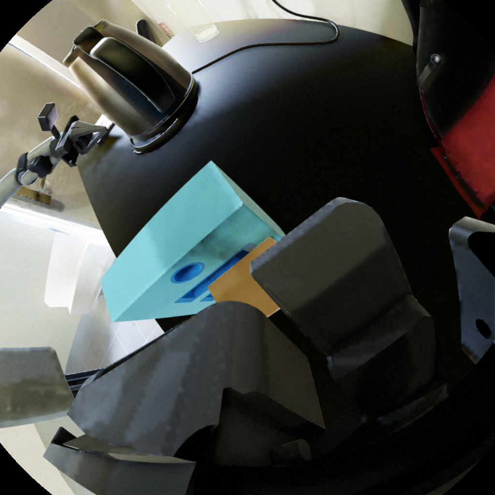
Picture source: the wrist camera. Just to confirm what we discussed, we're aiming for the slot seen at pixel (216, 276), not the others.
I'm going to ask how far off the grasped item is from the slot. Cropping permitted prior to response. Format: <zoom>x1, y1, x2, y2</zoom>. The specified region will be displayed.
<zoom>150, 160, 360, 370</zoom>
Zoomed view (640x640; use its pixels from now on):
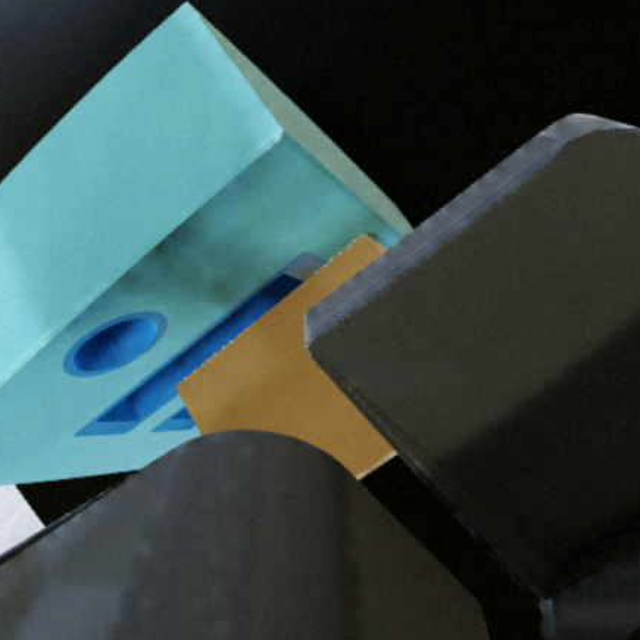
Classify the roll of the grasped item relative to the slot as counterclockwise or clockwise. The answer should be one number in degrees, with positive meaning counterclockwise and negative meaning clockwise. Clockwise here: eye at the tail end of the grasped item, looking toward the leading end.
1.8
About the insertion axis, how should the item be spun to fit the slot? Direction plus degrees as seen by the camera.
CW 1.8°
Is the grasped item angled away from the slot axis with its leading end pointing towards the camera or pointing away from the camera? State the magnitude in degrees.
0.2 deg away
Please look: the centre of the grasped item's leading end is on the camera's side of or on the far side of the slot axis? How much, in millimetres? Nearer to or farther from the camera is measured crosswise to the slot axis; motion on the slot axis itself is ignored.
4.7 mm to the camera's side
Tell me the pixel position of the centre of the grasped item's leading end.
[277, 317]
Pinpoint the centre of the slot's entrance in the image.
[202, 356]
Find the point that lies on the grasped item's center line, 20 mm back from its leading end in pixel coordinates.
[332, 403]
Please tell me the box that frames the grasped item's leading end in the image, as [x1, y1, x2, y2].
[172, 231, 384, 386]
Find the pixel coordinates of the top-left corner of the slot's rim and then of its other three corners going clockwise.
[95, 422], [283, 273], [314, 285], [139, 420]
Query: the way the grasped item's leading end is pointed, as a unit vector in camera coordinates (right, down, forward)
[-0.52, -0.77, 0.37]
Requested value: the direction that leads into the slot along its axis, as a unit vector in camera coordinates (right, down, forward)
[-0.51, -0.78, 0.37]
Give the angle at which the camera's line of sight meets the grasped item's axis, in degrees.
70.9
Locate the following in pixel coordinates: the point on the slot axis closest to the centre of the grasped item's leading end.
[208, 366]
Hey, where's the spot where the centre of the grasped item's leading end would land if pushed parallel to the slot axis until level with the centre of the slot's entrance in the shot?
[270, 306]
